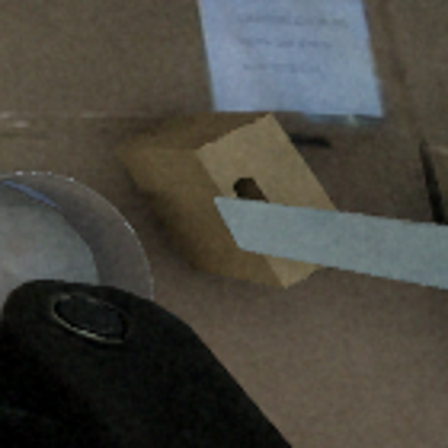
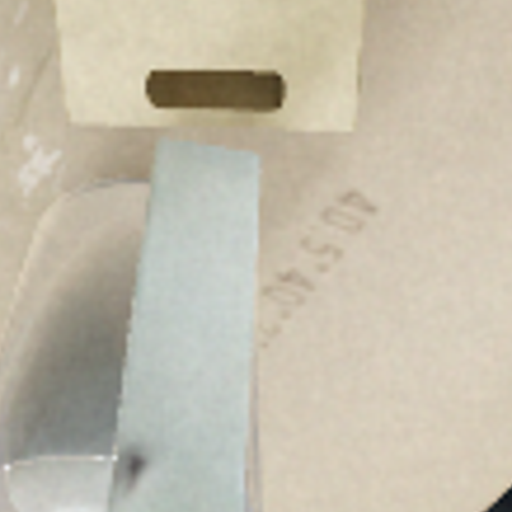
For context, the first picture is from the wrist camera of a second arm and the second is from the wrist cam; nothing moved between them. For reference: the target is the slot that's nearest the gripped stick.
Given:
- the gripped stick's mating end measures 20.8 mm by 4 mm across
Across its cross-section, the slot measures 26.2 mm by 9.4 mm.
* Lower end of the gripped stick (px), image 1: (230, 222)
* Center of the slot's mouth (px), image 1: (260, 210)
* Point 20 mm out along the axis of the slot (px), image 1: (298, 215)
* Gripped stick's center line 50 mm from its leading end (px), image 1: (325, 236)
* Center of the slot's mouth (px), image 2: (215, 90)
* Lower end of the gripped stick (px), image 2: (208, 150)
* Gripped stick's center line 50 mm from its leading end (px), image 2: (186, 352)
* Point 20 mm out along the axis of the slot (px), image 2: (207, 159)
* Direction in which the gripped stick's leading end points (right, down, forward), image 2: [0.05, -0.74, 0.68]
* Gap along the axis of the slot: 2 mm
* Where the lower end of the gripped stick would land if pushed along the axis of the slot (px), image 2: (208, 145)
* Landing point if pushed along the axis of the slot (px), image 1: (228, 222)
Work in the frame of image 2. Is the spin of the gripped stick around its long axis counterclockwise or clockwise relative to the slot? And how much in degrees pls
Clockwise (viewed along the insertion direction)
Clockwise, 7°
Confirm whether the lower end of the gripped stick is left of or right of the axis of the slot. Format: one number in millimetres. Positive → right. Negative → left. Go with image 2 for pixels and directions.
0
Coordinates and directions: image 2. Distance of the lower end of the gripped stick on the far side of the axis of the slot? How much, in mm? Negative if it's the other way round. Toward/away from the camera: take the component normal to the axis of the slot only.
14
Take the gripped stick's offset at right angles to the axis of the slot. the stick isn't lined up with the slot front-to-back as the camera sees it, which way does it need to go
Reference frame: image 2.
forward, toward the camera
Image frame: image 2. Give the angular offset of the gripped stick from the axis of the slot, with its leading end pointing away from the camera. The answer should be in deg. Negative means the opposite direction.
-1
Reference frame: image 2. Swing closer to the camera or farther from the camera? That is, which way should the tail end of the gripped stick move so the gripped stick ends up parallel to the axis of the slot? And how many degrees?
Closer, 1°
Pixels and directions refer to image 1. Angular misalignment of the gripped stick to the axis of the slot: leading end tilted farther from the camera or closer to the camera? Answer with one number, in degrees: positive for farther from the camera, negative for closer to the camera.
1
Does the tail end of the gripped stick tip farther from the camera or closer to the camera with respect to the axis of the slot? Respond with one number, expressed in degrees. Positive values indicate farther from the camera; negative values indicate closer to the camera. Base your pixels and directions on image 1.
-1
